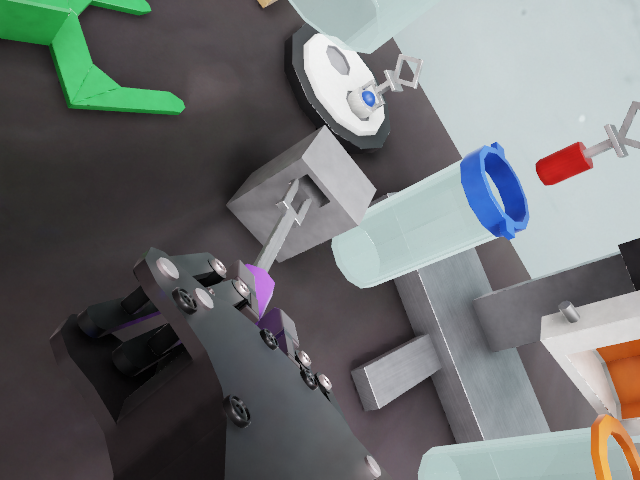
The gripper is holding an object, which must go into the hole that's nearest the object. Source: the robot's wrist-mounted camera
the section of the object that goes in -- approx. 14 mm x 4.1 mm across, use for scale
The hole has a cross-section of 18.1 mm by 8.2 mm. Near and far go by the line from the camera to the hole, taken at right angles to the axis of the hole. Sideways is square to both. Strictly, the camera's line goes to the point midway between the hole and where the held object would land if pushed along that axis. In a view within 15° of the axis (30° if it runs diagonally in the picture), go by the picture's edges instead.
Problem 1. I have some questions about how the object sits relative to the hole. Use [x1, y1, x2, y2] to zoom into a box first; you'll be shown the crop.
[240, 150, 360, 270]
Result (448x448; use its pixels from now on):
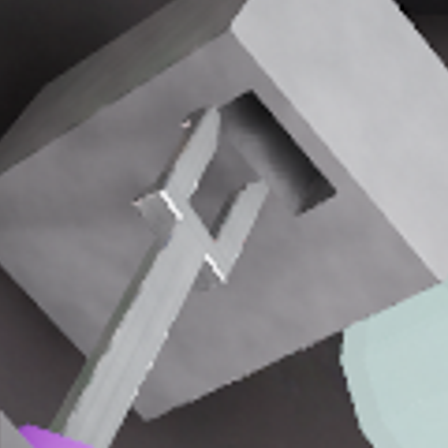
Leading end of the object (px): (228, 152)
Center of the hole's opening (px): (273, 154)
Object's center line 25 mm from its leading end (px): (173, 256)
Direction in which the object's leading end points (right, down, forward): [0.23, -0.56, 0.79]
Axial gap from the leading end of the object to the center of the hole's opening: 5 mm
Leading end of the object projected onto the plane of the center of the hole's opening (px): (242, 132)
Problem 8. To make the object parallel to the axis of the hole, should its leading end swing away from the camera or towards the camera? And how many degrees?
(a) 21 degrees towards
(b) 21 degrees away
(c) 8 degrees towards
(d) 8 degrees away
c
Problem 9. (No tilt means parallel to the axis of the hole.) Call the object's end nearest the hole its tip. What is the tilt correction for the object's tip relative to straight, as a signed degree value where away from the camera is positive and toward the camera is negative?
-8°
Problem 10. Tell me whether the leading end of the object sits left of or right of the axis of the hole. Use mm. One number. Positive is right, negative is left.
-5
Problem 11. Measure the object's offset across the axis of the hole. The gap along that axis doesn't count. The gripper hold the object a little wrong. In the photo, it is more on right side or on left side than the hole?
Left side
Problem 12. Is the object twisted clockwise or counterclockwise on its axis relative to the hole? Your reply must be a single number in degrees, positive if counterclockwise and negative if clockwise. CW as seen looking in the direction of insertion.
-8
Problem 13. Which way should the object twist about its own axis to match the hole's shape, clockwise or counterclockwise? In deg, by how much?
8 degrees counterclockwise
